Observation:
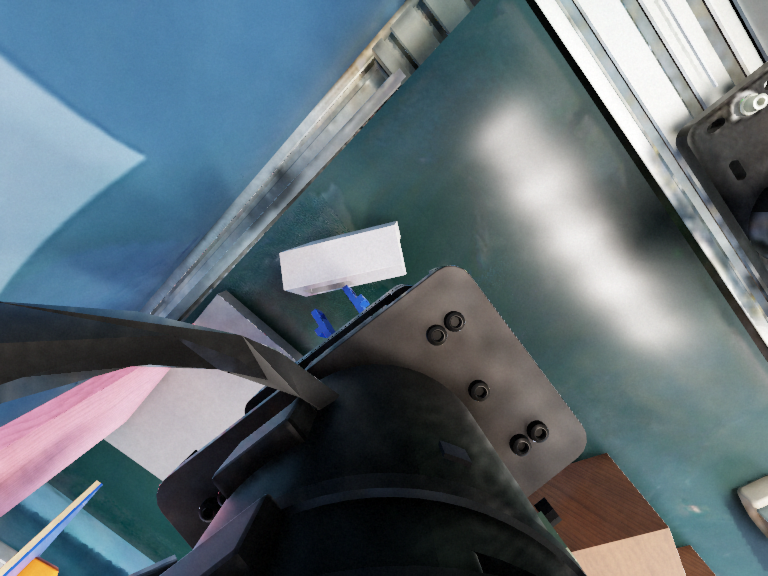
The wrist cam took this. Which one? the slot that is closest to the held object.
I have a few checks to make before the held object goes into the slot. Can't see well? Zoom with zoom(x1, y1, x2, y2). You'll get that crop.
zoom(270, 250, 370, 350)
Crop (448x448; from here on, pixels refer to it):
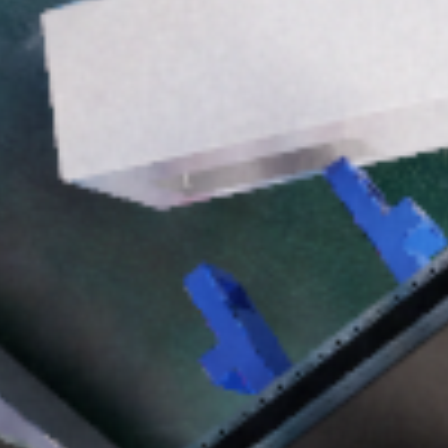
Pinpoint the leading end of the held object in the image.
(275, 223)
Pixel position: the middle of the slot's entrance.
(267, 168)
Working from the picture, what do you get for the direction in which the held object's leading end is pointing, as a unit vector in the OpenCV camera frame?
[-0.57, -0.74, 0.35]
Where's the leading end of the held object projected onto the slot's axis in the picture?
(276, 222)
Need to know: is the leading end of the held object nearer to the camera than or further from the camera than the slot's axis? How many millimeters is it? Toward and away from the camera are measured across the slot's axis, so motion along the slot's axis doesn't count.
Hard to tell from this view: somewhere between 5.0 mm nearer and 8.0 mm further. I'd look again from closer, or from another side.
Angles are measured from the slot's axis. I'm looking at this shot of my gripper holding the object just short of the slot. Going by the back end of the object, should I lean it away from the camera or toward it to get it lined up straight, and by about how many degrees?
Away from the camera, 17°
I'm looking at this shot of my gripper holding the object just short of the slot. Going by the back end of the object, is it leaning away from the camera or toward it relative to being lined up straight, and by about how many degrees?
Toward the camera, 17°
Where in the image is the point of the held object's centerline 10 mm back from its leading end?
(309, 273)
